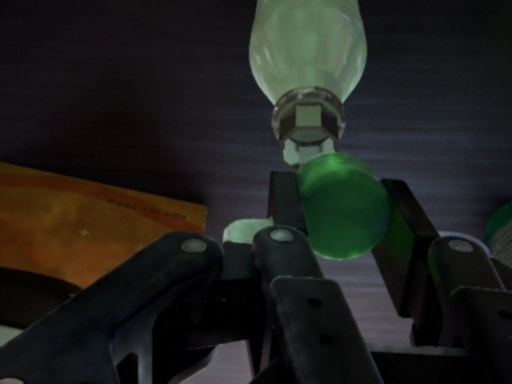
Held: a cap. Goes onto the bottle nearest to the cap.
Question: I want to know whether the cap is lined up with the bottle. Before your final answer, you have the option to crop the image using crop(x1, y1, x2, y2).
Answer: crop(210, 50, 420, 260)
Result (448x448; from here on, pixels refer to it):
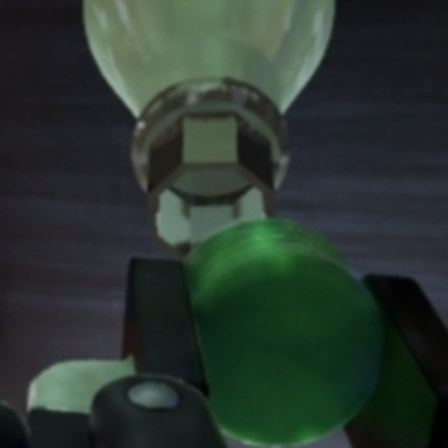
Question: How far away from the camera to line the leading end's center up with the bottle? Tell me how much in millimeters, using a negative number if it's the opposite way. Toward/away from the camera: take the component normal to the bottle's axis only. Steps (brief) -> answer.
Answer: Leading end at (259, 307), bottle at (210, 215)
Gap along the axis ≈ 25.9 mm
Pushed straight on, it lands at (253, 199)
Its miss has a component of 14.4 px closer to the camera
Scale that way ≈ 5.45 px/mm
Offset = 14.4 / 5.45 = 2.6 mm
Answer: 2.6
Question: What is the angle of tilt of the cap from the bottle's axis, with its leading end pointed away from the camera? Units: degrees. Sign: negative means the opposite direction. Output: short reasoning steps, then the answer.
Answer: Leading end at (259, 307)
10 mm back along its center line: (273, 333)
If it were straight, that would be at (262, 356)
The difference has a component of 19.9 px closer to the camera
At about 5.92 px/mm, that's 19.9 / 5.92 = 3.4 mm
Its rear end leans asin(3.4 / 10) = 20° that way, so its leading end points farther from the camera
Answer: 20
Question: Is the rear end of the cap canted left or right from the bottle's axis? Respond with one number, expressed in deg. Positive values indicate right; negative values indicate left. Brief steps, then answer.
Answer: Leading end at (259, 307)
10 mm back along its center line: (273, 333)
If it were straight, that would be at (262, 356)
The difference has a component of 10.9 px right
At about 7.88 px/mm, that's 10.9 / 7.88 = 1.4 mm
Its rear end leans asin(1.4 / 10) = 8° that way, so its leading end points left
Answer: 8
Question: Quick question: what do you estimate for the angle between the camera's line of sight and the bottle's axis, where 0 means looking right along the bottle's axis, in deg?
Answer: 35°
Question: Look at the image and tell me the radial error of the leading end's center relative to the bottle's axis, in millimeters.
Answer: 7.0 mm
